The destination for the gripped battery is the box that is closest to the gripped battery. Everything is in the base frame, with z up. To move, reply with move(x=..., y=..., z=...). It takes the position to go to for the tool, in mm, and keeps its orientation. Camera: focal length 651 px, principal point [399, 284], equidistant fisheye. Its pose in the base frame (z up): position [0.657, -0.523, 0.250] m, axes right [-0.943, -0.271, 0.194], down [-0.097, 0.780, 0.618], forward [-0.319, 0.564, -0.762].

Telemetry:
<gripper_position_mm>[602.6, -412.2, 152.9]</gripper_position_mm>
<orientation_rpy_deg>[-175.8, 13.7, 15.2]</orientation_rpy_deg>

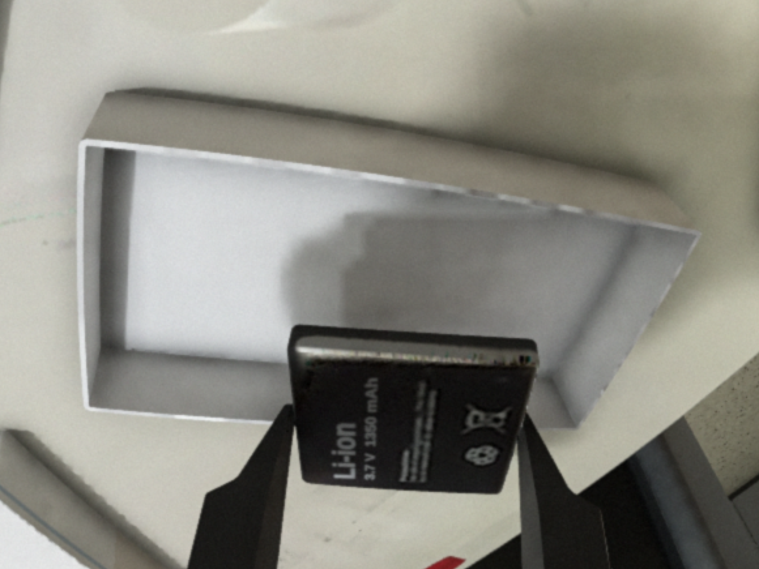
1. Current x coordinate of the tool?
602.6
